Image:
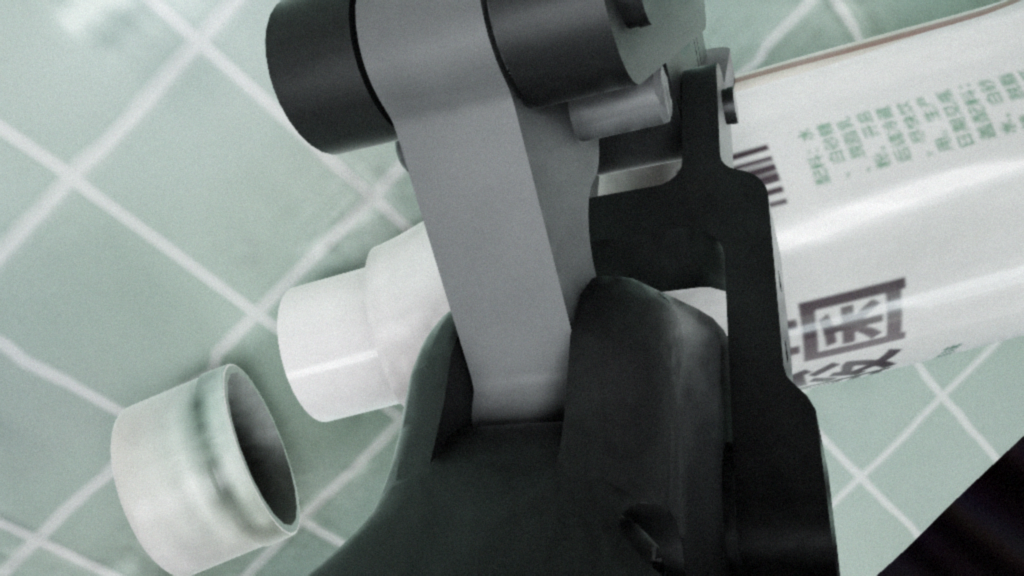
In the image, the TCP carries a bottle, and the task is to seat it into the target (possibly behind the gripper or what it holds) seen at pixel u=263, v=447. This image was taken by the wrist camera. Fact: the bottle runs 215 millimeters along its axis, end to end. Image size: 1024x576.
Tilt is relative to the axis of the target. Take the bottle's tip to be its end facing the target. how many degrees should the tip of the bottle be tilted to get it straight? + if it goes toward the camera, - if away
+16°
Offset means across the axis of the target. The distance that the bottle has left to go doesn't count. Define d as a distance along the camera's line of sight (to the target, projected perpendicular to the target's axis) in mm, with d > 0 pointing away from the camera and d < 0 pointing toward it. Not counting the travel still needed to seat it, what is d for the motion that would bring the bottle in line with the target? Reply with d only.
-4.9
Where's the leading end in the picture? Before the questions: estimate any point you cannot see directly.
[312, 353]
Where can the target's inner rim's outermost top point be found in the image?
[234, 371]
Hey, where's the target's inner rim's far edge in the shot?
[279, 437]
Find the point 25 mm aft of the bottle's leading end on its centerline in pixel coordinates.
[420, 325]
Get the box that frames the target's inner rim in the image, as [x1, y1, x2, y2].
[227, 372, 296, 525]
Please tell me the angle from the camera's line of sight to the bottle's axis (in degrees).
66°
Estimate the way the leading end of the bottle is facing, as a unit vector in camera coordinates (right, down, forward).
[-0.96, 0.26, 0.14]
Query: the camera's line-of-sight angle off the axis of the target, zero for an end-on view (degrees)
77°
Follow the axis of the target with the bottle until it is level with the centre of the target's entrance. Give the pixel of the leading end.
[243, 381]
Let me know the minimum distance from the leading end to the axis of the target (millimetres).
15.3 mm
